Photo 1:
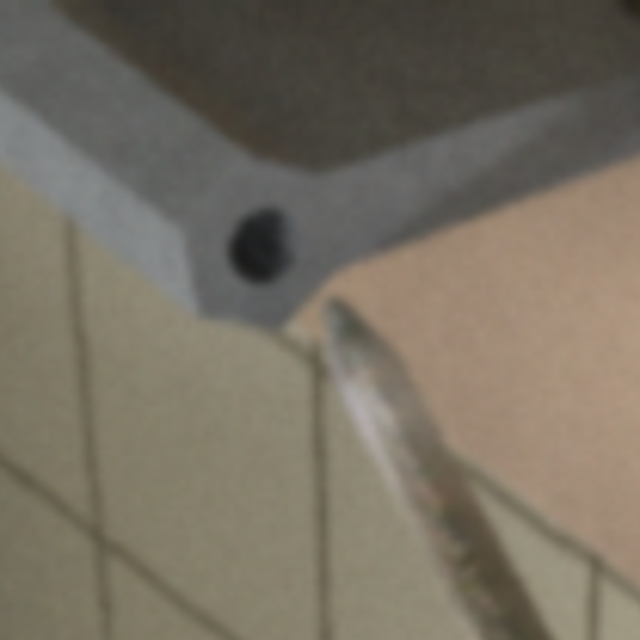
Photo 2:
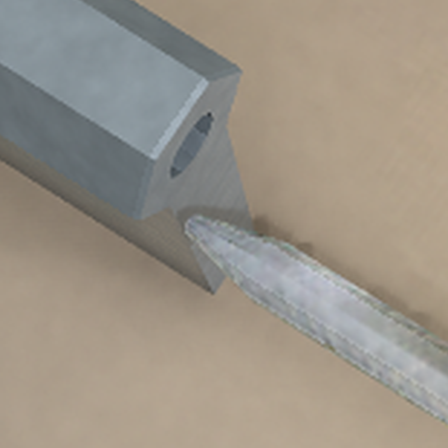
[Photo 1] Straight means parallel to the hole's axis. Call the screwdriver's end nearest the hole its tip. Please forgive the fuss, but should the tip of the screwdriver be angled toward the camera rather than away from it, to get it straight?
Yes

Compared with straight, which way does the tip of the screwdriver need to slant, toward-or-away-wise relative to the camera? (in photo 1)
Toward the camera

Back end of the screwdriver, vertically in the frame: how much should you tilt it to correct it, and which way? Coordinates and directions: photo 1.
16°, up

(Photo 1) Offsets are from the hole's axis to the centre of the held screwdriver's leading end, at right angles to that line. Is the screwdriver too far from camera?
Yes

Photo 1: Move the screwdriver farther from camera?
No

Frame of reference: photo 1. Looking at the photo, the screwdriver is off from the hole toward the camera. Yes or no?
No
